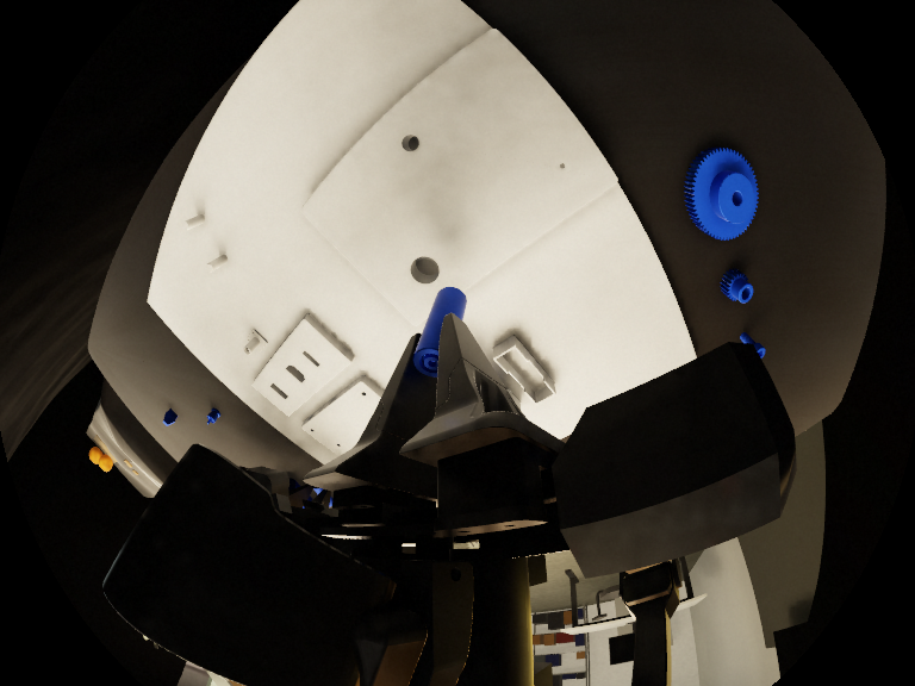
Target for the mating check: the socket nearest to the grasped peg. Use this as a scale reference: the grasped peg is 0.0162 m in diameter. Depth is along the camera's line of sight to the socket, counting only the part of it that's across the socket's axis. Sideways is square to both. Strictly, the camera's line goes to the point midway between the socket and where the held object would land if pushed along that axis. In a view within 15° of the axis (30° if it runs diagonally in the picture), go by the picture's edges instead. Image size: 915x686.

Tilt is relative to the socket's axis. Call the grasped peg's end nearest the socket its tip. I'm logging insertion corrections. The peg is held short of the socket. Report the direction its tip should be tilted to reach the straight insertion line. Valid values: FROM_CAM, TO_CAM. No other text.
FROM_CAM

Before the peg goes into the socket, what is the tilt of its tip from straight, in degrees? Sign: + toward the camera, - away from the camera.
+6°

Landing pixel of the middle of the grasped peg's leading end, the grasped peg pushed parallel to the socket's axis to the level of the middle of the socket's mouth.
(455, 282)

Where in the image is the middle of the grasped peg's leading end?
(451, 299)

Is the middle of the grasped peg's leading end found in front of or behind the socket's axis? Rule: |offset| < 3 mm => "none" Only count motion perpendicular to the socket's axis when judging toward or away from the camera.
none

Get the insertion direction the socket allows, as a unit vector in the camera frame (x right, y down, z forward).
[0.10, -0.55, 0.83]

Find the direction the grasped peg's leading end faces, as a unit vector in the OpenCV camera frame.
[0.14, -0.63, 0.76]

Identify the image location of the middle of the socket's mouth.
(424, 270)

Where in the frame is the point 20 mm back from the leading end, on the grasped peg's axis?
(444, 322)
